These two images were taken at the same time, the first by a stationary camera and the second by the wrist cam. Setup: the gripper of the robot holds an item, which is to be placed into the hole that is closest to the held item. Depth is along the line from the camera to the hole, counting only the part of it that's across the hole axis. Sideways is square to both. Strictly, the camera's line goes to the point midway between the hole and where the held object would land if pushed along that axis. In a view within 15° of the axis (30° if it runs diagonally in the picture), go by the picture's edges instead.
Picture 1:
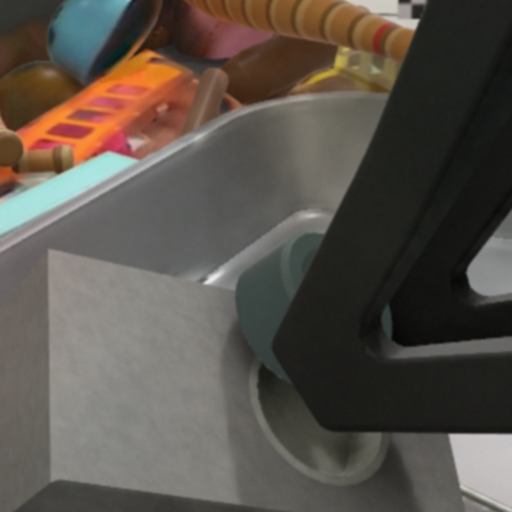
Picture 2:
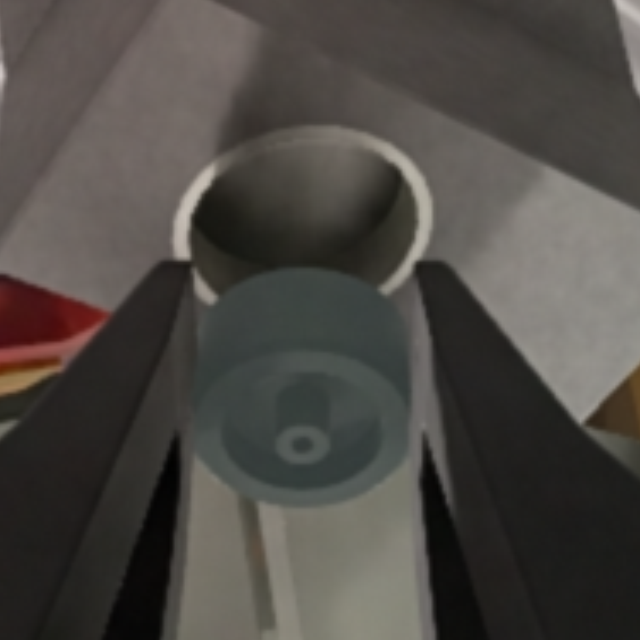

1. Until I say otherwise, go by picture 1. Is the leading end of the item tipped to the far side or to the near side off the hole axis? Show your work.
If it were straight, the item would be seen about 46° from end-on
It's seen about 54° from end-on
Its rear end leans 54 - 46 = 8° to the far side, so its leading end points to the near side
Answer: Near side
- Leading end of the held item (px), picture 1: (286, 326)
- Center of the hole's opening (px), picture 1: (320, 405)
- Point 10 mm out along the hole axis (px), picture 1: (365, 378)
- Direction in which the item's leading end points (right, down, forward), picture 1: [-0.50, 0.44, 0.74]
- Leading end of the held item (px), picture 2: (303, 347)
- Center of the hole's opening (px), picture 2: (304, 232)
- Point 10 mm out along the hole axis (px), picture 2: (319, 305)
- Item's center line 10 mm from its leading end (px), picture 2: (302, 424)
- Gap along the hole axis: 2.7 mm
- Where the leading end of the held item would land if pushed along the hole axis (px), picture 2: (299, 327)
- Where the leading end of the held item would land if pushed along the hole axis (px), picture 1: (275, 334)

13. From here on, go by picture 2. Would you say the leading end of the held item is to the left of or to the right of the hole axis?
Left

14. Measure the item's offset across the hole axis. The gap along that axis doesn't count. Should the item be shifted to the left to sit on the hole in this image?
No
